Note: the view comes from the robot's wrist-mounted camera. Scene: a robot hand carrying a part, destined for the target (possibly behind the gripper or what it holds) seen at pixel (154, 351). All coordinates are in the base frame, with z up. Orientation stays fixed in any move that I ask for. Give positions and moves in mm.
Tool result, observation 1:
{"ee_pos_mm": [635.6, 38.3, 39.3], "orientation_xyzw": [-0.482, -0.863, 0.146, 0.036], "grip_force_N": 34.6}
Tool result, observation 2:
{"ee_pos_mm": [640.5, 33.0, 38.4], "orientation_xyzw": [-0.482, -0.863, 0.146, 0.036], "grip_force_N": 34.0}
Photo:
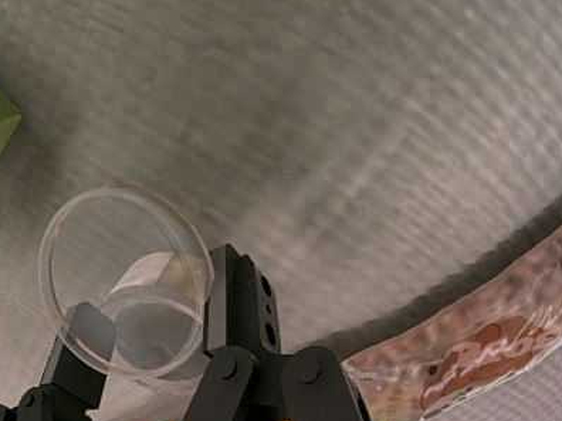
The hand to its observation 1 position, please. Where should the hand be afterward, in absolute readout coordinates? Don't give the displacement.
[635.6, 38.3, 39.3]

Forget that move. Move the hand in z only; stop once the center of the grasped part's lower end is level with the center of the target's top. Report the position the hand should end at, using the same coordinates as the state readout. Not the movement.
[640.5, 33.0, 26.3]

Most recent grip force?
34.0 N

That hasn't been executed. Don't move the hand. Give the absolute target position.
[640.5, 33.0, 38.4]
